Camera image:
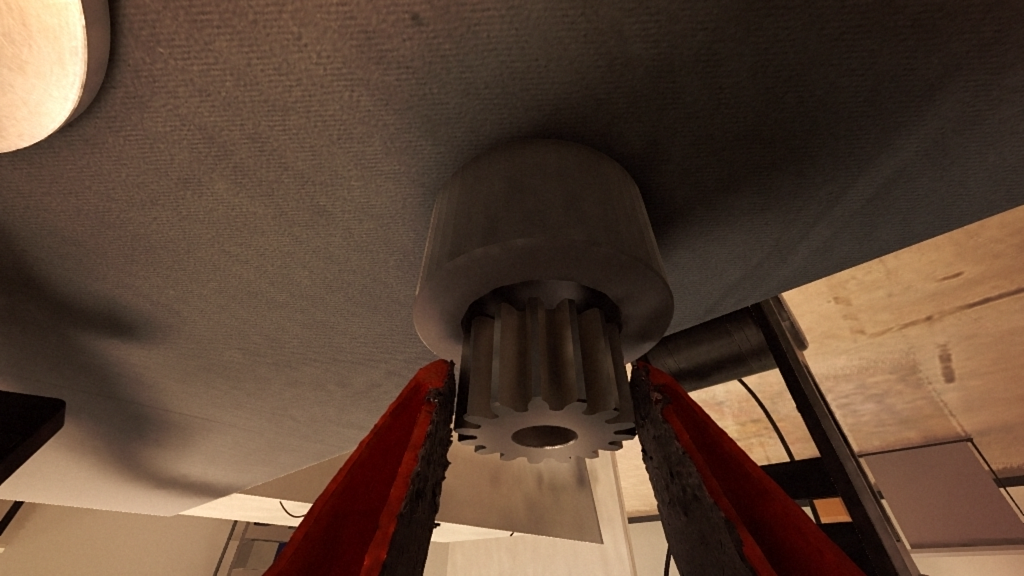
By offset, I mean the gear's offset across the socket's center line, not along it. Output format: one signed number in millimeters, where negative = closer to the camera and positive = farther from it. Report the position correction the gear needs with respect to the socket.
-3.4
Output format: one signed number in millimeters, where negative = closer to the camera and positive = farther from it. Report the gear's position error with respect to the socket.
3.4
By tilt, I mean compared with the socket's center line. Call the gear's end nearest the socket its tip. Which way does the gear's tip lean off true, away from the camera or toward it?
Away
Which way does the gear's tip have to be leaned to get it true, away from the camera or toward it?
Toward
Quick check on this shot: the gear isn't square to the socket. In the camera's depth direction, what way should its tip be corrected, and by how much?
Toward the camera, 1.7°
